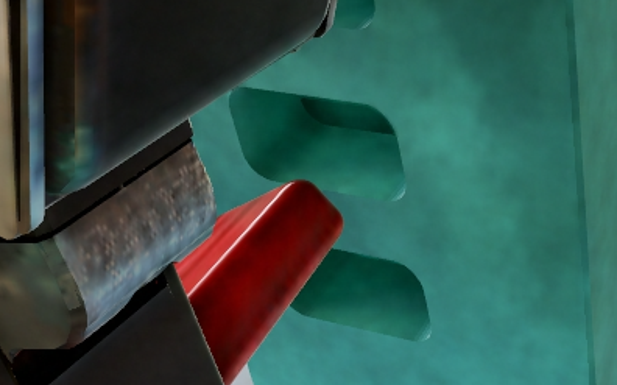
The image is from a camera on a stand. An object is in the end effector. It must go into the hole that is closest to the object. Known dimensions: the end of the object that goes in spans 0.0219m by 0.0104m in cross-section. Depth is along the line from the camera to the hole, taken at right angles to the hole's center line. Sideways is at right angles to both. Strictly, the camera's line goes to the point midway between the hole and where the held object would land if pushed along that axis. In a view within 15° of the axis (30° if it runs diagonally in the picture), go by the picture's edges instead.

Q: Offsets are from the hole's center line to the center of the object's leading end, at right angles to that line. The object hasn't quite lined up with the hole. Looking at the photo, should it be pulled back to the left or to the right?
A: It should be pulled back to the left.
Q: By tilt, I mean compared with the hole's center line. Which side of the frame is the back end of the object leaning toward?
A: Right
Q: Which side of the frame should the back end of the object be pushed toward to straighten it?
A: Left
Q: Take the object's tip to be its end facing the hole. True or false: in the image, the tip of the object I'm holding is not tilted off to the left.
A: False
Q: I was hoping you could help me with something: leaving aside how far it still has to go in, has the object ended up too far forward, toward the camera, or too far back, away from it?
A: back
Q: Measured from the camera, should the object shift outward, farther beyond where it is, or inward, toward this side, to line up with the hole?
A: Inward
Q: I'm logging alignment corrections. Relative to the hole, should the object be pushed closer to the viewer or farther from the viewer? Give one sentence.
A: It should be pushed closer to the viewer.
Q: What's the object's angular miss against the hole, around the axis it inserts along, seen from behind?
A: 32 degrees counterclockwise
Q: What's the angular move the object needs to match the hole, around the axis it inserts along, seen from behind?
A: 32 degrees clockwise
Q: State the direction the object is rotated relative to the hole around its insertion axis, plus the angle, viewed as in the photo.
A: counterclockwise, 32°
